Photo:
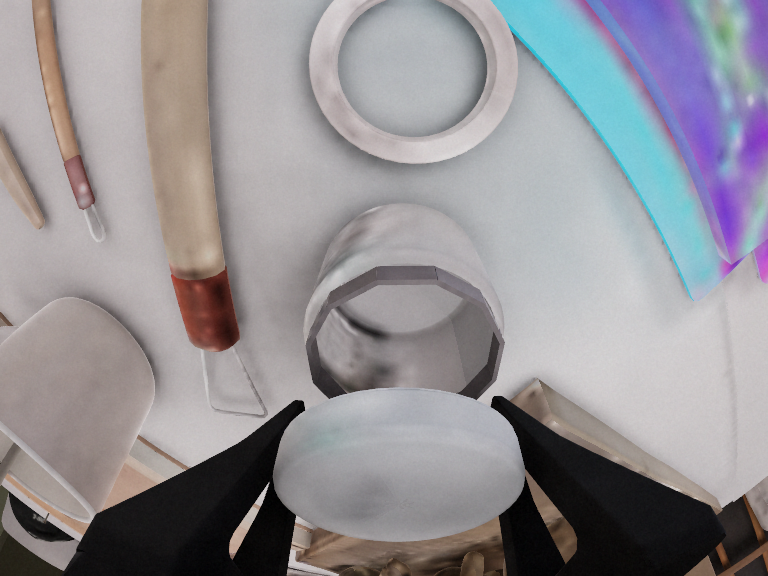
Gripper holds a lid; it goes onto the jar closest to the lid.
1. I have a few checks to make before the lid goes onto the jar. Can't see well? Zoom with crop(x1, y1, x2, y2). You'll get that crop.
crop(220, 186, 610, 576)
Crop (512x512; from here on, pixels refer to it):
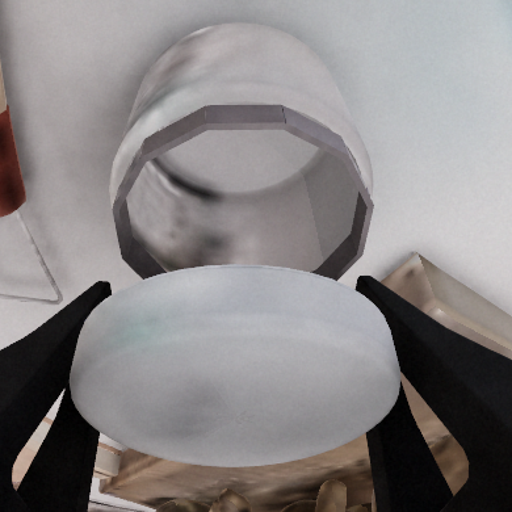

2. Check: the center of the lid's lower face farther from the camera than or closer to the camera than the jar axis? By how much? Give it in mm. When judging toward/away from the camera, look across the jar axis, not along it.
farther, 15.0 mm

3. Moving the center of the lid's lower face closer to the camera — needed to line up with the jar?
yes

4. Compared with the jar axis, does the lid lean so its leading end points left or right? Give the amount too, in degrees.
0°

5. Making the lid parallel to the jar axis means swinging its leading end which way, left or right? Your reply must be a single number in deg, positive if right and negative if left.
0

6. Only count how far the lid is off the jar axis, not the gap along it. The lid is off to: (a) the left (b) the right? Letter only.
a

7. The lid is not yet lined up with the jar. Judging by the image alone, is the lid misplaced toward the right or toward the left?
Toward the left

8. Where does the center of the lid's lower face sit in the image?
(235, 368)

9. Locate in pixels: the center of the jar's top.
(243, 235)

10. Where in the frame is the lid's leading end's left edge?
(83, 364)

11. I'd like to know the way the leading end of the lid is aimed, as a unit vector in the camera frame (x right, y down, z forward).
[0.02, -0.52, 0.86]

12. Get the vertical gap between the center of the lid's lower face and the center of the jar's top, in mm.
22.6 mm

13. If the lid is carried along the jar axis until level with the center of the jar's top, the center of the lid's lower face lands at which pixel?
(233, 284)
